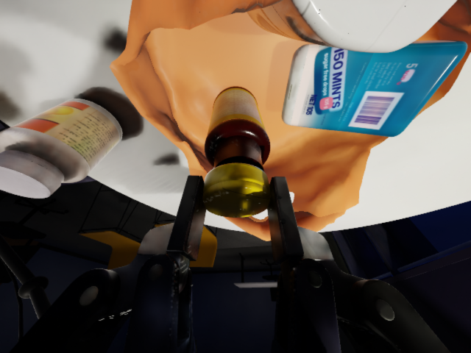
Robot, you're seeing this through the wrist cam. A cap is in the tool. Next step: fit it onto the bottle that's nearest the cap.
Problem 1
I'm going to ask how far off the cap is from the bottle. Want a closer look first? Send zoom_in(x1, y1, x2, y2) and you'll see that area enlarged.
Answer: zoom_in(180, 130, 280, 230)
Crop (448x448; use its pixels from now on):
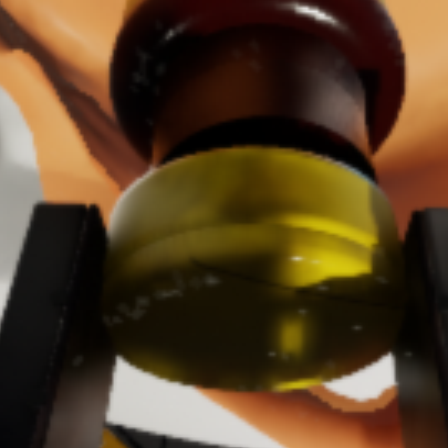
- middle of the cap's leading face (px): [252, 241]
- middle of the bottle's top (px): [263, 205]
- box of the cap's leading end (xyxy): [108, 147, 395, 307]
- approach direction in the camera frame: [-0.02, -0.73, 0.69]
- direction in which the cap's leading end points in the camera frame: [-0.01, -0.80, 0.60]
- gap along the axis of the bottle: 4.4 mm
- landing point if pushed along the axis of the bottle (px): [251, 218]
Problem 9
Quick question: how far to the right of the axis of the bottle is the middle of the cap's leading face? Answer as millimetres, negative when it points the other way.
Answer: -1.7
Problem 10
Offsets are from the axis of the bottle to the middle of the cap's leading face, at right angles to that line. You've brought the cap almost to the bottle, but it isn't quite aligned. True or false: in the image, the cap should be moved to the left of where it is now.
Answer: False
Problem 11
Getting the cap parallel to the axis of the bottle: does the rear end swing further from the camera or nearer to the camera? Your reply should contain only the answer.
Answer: nearer
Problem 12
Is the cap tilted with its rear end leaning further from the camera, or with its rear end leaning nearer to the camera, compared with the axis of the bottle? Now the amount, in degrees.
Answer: further, 7°
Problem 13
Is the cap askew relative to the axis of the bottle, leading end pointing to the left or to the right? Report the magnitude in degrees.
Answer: right, 1°
